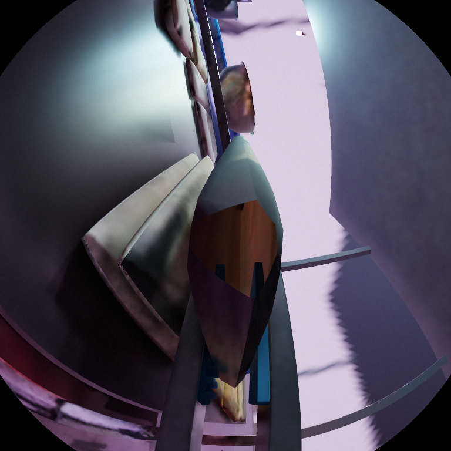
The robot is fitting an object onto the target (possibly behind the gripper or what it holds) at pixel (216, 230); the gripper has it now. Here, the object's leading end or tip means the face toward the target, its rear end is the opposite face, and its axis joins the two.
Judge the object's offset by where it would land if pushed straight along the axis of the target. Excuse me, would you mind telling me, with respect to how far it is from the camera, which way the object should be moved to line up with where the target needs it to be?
Farther from the camera
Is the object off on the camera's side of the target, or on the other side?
the camera's side
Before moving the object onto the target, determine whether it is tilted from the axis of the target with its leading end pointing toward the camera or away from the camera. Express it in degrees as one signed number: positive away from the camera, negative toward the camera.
-1
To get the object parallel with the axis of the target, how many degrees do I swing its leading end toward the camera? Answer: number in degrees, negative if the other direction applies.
-1
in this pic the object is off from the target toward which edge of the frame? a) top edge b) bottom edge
a
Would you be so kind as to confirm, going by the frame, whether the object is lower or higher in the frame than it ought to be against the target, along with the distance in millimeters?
Higher, 11.4 mm
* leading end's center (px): (226, 212)
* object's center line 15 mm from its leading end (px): (251, 212)
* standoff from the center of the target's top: 11.2 mm
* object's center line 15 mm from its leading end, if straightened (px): (251, 208)
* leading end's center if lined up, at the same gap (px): (231, 228)
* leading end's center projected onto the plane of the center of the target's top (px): (209, 214)
